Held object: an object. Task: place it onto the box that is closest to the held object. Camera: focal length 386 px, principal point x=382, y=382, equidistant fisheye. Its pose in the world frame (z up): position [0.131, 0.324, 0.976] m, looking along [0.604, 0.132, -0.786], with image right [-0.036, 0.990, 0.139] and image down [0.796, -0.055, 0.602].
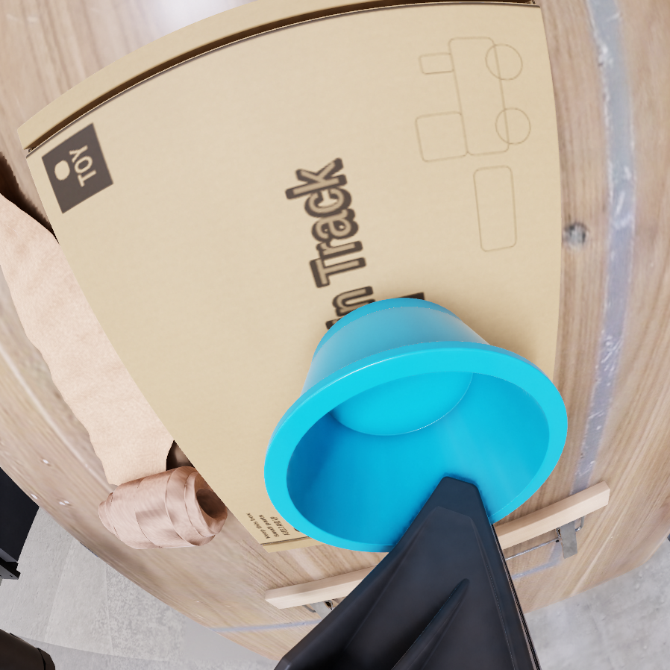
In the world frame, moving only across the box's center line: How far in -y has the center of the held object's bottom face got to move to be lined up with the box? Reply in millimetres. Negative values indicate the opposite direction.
15.3
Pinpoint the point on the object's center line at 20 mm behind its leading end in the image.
x=407, y=417
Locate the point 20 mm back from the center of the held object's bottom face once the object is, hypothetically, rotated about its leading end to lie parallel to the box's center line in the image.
x=407, y=416
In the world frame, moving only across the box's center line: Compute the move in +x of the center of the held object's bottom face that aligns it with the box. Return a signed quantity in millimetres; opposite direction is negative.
-5.5
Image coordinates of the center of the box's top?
x=347, y=360
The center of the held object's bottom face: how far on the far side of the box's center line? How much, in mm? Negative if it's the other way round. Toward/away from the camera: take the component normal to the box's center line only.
8.2
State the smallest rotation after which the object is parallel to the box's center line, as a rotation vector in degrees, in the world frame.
[0, -1, 0]
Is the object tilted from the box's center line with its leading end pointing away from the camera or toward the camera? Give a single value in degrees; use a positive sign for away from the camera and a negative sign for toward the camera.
-1
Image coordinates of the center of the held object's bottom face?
x=395, y=374
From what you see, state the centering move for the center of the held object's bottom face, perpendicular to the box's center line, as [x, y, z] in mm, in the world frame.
[-5.5, -15.3, 0.0]
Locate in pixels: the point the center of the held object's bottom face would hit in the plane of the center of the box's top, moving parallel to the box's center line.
x=395, y=372
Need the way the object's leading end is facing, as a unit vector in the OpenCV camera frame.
[-0.14, -0.62, 0.78]
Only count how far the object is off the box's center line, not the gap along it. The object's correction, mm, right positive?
-14.0 mm
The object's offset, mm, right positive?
14.0 mm
